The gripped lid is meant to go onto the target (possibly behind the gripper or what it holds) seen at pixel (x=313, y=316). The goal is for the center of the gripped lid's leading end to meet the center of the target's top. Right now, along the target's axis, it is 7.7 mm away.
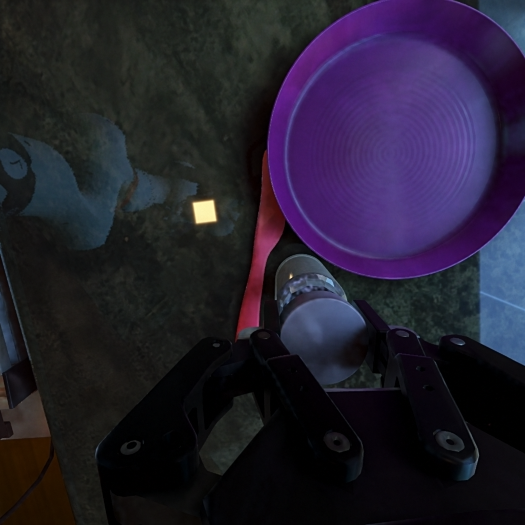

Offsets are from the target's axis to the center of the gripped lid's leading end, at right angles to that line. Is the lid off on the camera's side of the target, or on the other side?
the other side
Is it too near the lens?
No
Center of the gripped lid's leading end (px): (317, 331)
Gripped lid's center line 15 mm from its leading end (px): (323, 342)
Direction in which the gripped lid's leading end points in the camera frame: [-0.01, -0.13, 0.99]
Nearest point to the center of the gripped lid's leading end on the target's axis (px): (315, 321)
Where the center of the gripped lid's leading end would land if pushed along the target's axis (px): (315, 325)
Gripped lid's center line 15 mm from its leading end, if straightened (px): (321, 343)
